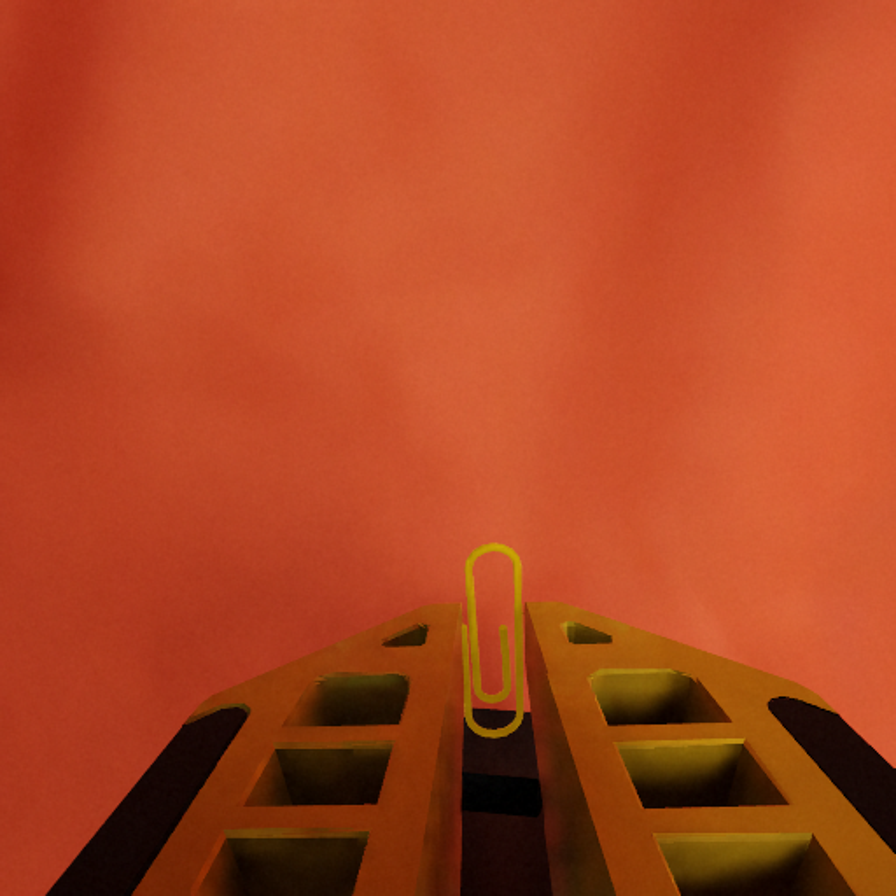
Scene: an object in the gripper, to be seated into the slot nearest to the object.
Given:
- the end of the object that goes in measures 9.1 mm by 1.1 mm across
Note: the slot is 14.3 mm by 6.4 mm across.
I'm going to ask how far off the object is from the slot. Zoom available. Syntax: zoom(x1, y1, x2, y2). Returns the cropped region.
zoom(330, 550, 650, 870)
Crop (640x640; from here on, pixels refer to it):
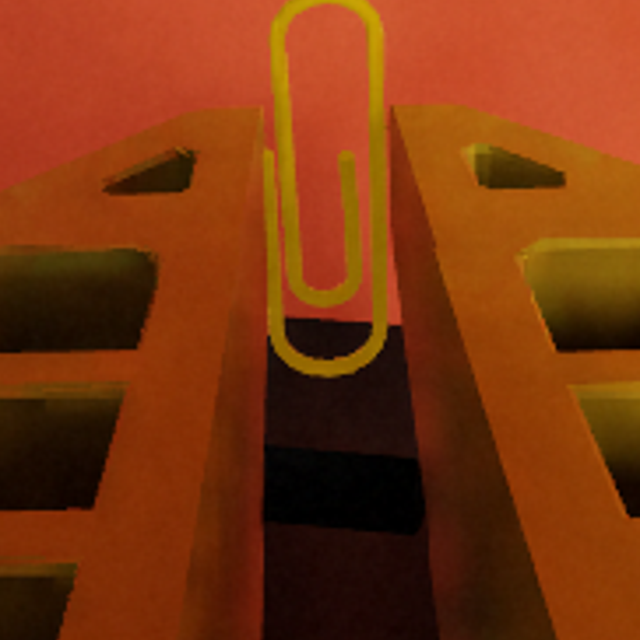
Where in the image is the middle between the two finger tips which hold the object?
(320, 159)
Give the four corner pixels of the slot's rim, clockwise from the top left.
(253, 443), (427, 458), (426, 537), (243, 519)
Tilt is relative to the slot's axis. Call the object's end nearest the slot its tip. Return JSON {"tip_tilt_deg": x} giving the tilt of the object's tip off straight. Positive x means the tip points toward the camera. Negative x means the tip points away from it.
{"tip_tilt_deg": 8}
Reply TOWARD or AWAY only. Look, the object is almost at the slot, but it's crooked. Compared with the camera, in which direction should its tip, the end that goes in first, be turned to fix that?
AWAY
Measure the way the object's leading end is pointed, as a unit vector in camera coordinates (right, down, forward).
[0.07, 0.91, 0.41]
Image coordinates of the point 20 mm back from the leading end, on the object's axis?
(319, 167)
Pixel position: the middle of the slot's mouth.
(336, 488)
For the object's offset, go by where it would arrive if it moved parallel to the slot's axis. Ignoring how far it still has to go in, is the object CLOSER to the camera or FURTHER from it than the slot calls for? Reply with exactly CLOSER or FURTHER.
FURTHER
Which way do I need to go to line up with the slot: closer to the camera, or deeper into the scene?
Closer to the camera.
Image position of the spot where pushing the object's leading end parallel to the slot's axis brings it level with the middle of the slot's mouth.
(335, 465)
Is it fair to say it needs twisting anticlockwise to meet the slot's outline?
No
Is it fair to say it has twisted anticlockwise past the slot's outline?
Yes
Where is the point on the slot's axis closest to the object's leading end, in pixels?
(331, 396)
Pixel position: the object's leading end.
(330, 373)
